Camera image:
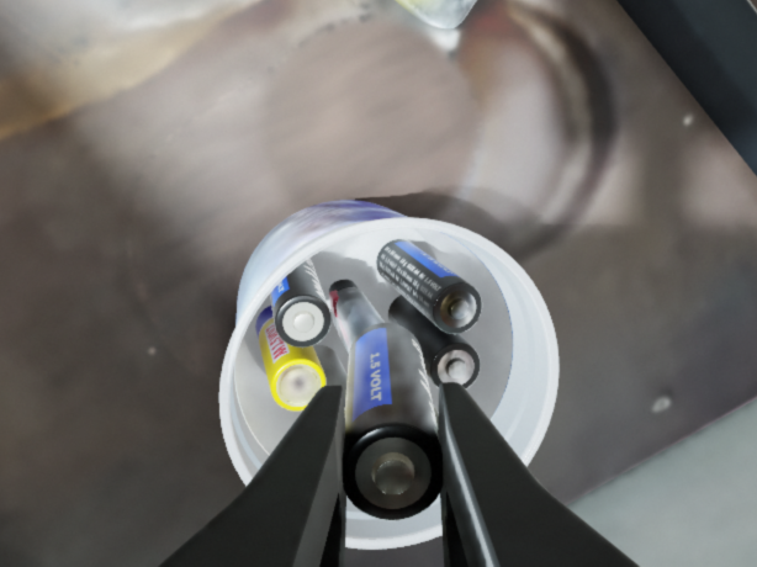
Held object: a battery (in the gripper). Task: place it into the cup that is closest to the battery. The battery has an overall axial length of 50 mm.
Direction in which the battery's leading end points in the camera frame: [-0.03, -0.14, 0.99]
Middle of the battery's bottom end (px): [385, 357]
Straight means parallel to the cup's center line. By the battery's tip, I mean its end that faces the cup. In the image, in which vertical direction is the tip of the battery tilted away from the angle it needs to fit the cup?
Down
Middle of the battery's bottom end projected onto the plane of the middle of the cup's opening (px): [357, 313]
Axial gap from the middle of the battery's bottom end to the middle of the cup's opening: 28.3 mm
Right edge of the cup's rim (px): [551, 374]
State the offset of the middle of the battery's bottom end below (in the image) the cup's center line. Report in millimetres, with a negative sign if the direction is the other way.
-19.5
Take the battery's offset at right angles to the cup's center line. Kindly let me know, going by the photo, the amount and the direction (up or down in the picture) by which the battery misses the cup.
Up, 19.5 mm
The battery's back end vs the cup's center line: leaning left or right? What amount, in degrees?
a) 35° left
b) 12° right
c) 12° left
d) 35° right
c
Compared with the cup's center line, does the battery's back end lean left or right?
Left
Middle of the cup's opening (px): [398, 389]
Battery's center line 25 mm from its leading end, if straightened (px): [420, 410]
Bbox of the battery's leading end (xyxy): [348, 321, 422, 392]
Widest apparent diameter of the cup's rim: 332 px
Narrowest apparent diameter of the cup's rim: 299 px
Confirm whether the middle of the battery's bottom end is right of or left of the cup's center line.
Left
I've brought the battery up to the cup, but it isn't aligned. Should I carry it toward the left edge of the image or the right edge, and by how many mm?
The right edge, 9.6 mm
